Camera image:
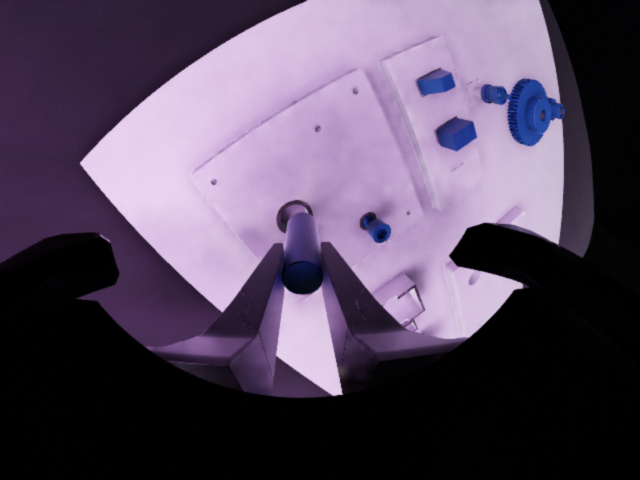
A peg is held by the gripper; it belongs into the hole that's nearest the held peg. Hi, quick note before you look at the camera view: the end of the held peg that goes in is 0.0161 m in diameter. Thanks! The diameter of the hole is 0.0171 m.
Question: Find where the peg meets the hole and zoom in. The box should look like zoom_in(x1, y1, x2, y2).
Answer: zoom_in(220, 160, 370, 310)
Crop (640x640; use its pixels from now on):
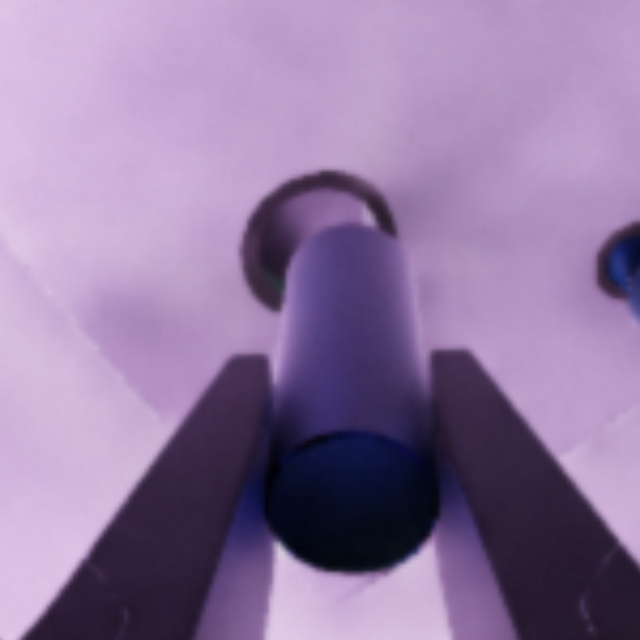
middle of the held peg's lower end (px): (350, 280)
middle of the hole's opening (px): (319, 248)
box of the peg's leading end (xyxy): [286, 221, 414, 337]
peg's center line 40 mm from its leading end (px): (353, 453)
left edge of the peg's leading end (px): (286, 283)
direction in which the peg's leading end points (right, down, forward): [-0.06, -0.46, 0.89]
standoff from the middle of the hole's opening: 14.1 mm
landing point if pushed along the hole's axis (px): (323, 237)
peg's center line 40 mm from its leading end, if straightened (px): (459, 449)
